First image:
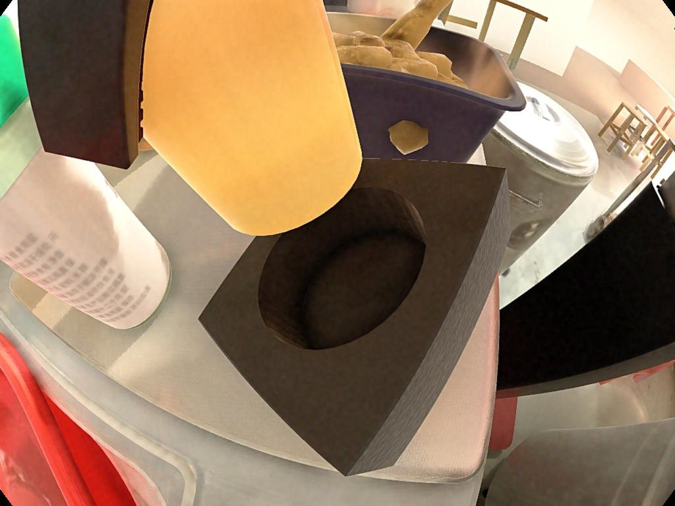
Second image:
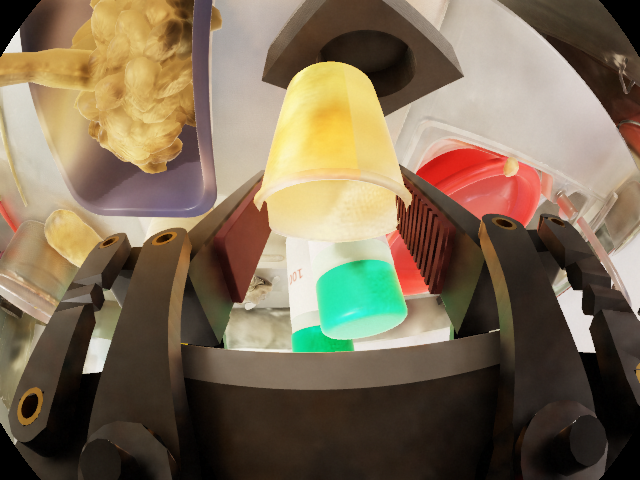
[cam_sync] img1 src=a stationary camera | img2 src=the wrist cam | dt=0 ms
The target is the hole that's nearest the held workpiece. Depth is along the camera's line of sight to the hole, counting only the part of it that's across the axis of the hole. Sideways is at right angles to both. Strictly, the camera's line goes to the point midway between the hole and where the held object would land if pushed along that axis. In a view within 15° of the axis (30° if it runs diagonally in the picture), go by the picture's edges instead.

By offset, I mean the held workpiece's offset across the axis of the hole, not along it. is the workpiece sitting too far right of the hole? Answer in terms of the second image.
no
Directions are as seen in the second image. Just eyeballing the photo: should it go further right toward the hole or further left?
It should go further right.
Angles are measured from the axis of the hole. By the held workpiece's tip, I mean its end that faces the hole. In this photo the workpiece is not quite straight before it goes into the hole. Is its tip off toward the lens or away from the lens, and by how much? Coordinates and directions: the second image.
Away from the lens, 10.4°
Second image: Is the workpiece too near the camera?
No
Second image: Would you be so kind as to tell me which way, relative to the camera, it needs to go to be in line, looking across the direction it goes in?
Toward the camera
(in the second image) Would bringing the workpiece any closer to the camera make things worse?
No
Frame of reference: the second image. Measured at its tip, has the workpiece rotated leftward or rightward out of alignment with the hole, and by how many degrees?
Leftward, 2.3°
